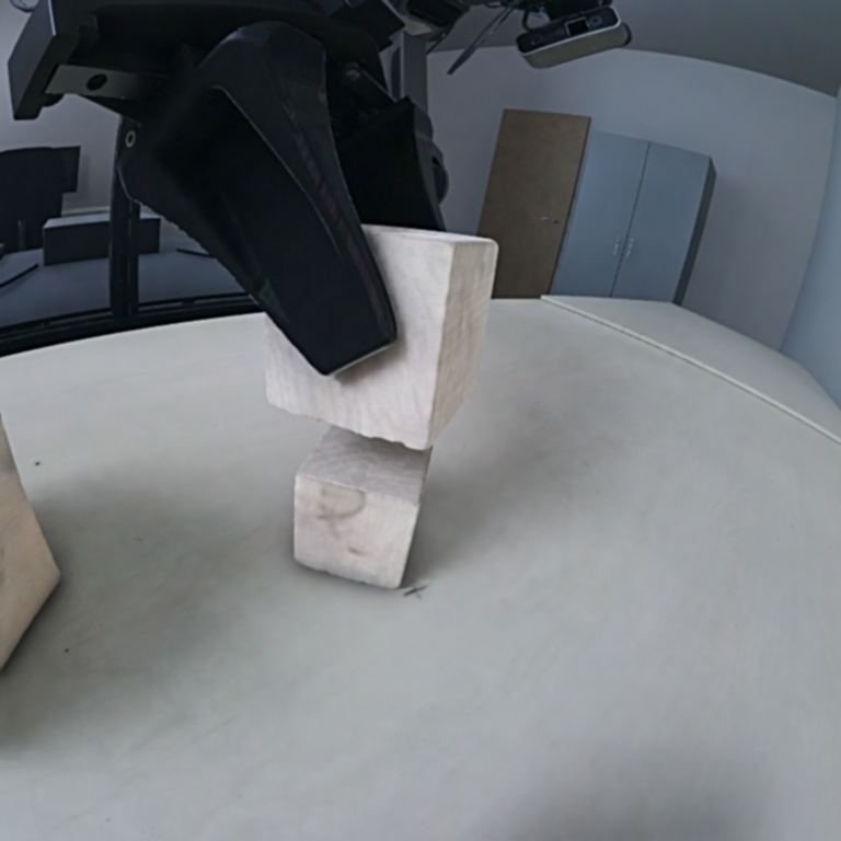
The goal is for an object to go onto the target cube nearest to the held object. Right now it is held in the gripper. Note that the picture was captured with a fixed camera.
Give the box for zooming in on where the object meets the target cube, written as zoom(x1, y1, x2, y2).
zoom(190, 160, 580, 550)
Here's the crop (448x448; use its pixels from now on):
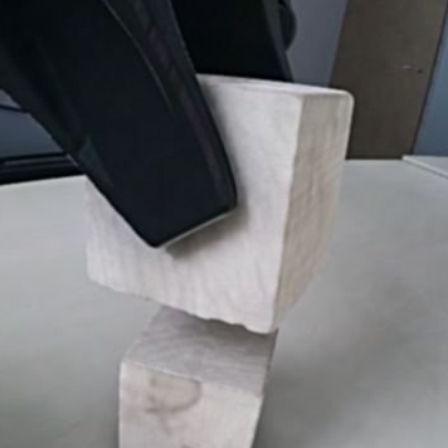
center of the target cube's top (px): (207, 339)
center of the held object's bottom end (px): (217, 270)
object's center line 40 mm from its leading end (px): (230, 118)
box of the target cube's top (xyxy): [119, 295, 280, 396]
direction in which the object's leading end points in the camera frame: [-0.11, 0.89, 0.45]
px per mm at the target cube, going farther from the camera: 1.9
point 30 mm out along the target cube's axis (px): (223, 242)
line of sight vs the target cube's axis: 57°
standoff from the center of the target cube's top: 21.7 mm
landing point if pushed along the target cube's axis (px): (206, 338)
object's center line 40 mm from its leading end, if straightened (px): (243, 120)
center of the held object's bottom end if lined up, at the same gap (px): (218, 271)

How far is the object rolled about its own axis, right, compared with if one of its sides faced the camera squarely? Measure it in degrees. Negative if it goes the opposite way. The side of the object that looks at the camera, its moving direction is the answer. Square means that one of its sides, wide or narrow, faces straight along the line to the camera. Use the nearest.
-24

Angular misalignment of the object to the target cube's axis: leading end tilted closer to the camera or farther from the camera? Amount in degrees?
closer, 1°

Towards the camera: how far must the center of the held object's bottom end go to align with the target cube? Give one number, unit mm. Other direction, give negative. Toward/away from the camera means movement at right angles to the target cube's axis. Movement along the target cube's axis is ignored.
0.2

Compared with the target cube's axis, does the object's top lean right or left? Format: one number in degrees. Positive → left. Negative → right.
5

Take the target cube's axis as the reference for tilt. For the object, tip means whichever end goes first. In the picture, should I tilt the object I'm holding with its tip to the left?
Yes

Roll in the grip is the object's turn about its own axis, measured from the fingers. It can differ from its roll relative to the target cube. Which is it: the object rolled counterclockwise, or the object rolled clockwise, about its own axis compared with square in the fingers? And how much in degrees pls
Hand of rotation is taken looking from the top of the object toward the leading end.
clockwise, 1°

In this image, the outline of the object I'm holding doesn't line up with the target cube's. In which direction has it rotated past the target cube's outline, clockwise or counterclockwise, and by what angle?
Clockwise, 13°.
